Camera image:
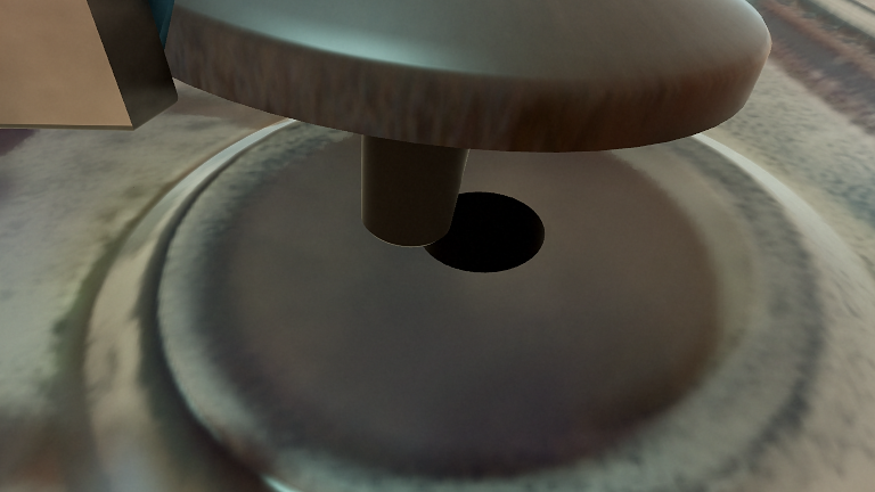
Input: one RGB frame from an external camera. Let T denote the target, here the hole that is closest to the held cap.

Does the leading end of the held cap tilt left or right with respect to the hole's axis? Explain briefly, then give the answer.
Leading end at x=405, y=223
30 mm back along its center line: x=428, y=40
If it were straight, that would be at x=394, y=45
The difference has a component of 33.2 px right
At about 7.51 px/mm, that's 33.2 / 7.51 = 4.4 mm
Its rear end leans asin(4.4 / 30) = 8° that way, so its leading end points left
Answer: Left
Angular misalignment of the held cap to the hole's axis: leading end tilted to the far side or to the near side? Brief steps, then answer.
If it were straight, the held cap would be seen about 51° from end-on
It's seen about 56° from end-on
Its rear end leans 56 - 51 = 5° to the far side, so its leading end points to the near side
Answer: Near side
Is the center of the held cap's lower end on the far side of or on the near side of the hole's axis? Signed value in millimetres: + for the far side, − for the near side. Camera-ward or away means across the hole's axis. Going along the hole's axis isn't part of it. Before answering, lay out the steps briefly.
Leading end at x=405, y=223, hole at x=481, y=229
Gap along the axis ≈ 3.1 mm
Pushed straight in, it lands at x=406, y=237
Its miss has a component of 7.2 px to the near side
Scale that way ≈ 3.82 px/mm
Offset = 7.2 / 3.82 = 1.9 mm
Answer: -1.9
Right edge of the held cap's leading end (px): x=450, y=228
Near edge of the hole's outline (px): x=484, y=273
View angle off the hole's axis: 51°
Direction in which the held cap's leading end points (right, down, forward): [-0.13, 0.80, 0.59]
